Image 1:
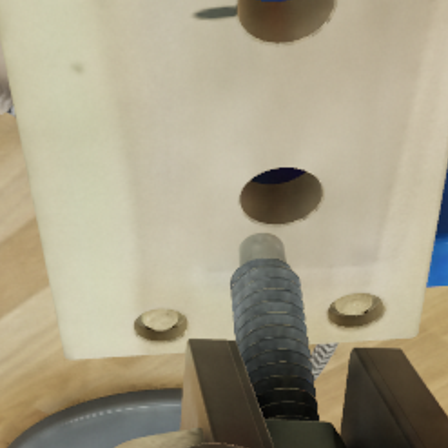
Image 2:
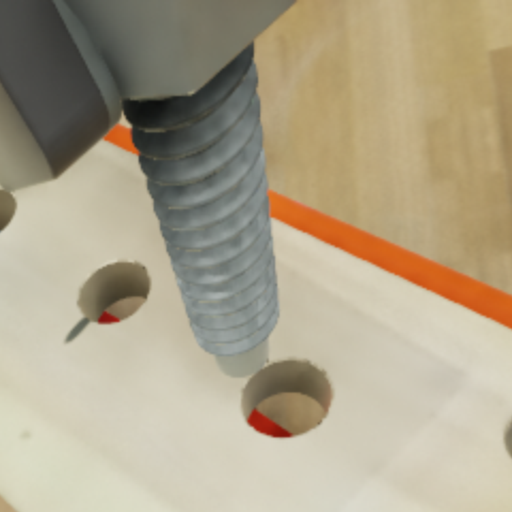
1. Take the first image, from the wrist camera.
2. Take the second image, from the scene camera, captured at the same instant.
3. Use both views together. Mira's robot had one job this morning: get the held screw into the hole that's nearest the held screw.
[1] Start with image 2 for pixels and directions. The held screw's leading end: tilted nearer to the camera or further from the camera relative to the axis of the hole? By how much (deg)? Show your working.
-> If it were straight, the held screw would be seen about 35° from end-on
It's seen about 37° from end-on
Its tail end leans 37 - 35 = 2° further from the camera, so its leading end points nearer to the camera
Final answer: Nearer, 2°
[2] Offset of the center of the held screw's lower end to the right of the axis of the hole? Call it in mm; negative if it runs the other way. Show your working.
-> Leading end at (242, 357), hole at (285, 397)
Gap along the axis ≈ 13.9 mm
Pushed straight in, it lands at (249, 407)
Its miss has a component of 36.8 px to the left
Scale that way ≈ 6.46 px/mm
Offset = 36.8 / 6.46 = 5.7 mm
Final answer: -5.7
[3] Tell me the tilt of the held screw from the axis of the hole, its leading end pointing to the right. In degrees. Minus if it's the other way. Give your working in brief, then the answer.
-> Leading end at (242, 357)
30 mm back along its center line: (201, 156)
If it were straight, that would be at (216, 159)
The difference has a component of 14.8 px to the left
At about 11.37 px/mm, that's 14.8 / 11.37 = 1.3 mm
Its tail end leans asin(1.3 / 30) = 2° that way, so its leading end points to the right
Final answer: 2
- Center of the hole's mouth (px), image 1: (281, 197)
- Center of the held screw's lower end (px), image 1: (260, 247)
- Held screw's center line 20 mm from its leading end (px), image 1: (271, 340)
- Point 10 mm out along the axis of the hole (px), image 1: (287, 241)
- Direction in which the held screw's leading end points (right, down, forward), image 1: [0.04, -0.76, 0.64]
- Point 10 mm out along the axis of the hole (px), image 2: (284, 360)
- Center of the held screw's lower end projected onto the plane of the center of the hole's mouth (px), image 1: (253, 186)
